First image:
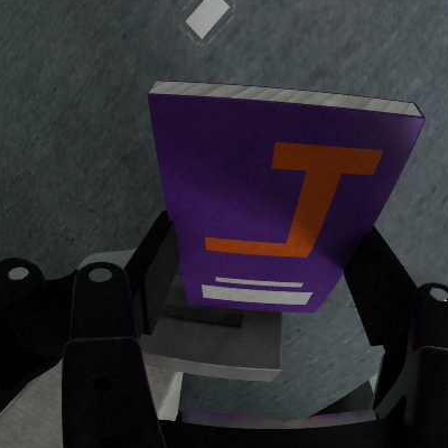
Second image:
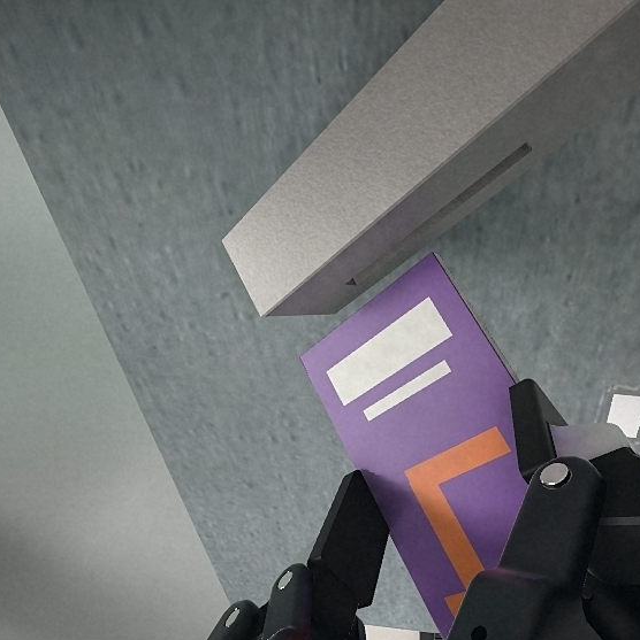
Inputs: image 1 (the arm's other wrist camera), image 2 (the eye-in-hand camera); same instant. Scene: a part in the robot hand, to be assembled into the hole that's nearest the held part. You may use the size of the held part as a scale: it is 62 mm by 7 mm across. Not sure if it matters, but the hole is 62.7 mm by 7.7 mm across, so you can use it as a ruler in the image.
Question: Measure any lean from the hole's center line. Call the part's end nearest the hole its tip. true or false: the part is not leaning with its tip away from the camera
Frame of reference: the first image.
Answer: false
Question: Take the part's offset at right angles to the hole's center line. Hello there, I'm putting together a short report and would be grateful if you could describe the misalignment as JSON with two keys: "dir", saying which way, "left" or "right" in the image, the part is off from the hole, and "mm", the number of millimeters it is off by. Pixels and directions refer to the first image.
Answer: {"dir": "right", "mm": 35}
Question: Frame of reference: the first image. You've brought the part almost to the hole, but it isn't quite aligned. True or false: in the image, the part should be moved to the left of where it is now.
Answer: True
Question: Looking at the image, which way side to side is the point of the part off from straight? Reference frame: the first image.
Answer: Right
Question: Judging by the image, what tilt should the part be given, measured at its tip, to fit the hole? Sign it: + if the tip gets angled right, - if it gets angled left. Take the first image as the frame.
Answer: -3°
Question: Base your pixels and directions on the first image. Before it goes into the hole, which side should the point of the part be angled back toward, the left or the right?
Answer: It should be angled back toward the left.
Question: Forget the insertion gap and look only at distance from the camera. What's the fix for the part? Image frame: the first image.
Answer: Move it toward the camera.
